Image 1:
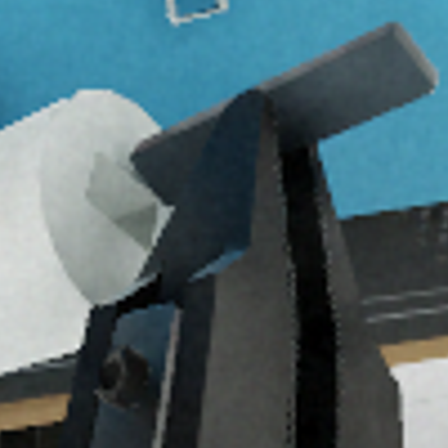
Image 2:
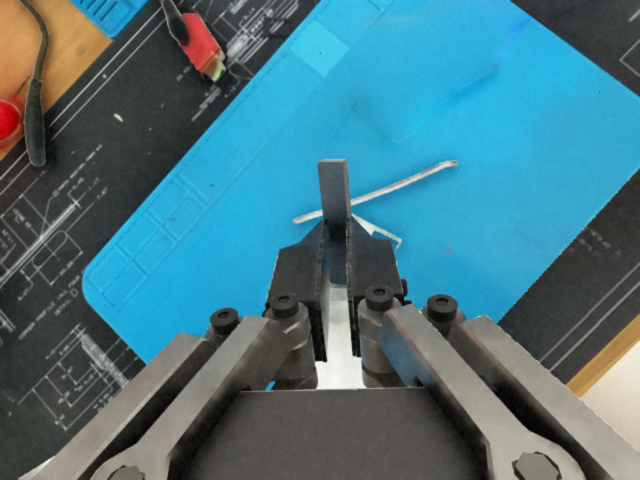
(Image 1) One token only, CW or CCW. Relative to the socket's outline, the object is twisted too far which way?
CW
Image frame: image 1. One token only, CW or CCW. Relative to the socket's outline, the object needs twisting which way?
CCW
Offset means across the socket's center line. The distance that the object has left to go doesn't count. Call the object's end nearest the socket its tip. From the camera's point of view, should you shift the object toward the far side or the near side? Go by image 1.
The near side
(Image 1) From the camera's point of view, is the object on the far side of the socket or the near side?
The far side
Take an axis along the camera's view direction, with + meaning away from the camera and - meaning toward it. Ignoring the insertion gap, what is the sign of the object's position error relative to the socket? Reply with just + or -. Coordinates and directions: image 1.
+
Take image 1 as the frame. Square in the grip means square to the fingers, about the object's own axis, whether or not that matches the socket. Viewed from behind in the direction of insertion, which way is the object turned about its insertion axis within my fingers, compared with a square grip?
Clockwise
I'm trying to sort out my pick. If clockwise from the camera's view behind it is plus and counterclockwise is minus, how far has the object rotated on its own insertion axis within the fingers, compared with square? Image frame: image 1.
23°
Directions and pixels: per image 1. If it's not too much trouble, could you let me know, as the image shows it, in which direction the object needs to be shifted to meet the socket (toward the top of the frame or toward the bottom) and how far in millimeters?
Toward the bottom of the frame, 1.9 mm
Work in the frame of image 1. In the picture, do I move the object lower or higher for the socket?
Move it lower in the picture.
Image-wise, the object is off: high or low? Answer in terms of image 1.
High
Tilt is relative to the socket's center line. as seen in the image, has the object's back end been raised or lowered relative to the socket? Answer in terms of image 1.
it's been raised.
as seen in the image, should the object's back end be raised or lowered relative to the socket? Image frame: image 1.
it should be lowered.
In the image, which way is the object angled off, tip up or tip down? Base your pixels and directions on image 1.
Tip down
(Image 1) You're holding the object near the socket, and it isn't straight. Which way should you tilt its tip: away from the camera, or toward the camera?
toward
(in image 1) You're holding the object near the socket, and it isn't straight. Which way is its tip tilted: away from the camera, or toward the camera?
away
